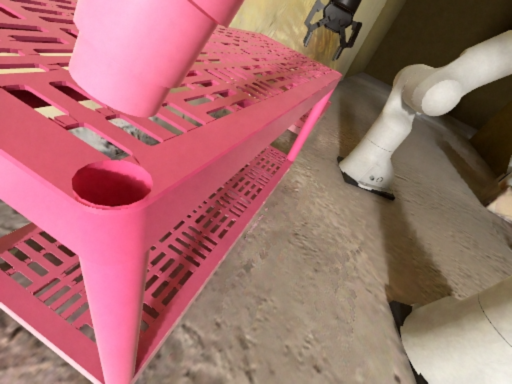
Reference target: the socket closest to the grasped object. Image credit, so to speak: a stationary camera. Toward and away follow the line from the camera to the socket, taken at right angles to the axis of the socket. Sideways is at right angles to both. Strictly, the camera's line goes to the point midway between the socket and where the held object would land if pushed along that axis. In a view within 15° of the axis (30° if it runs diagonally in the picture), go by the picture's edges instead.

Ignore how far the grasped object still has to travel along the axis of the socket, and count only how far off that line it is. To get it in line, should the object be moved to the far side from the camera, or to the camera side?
To the far side from the camera, 3.4 mm.

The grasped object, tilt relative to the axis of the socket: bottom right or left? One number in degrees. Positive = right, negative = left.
-19

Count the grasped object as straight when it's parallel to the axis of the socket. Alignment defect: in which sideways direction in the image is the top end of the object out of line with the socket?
Right

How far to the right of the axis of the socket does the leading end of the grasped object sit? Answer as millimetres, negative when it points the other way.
1.1

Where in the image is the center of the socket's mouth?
[115, 181]

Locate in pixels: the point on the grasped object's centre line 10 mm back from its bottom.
[136, 48]

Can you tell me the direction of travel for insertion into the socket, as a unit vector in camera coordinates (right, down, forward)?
[-0.35, 0.72, 0.60]

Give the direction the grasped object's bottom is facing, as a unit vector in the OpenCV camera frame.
[-0.63, 0.64, 0.44]

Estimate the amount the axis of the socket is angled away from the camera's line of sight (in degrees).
48°

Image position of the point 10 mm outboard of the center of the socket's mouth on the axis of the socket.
[114, 155]

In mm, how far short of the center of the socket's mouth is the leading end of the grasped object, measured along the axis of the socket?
30.8 mm

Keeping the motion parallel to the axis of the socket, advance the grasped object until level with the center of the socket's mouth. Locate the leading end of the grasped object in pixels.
[119, 189]
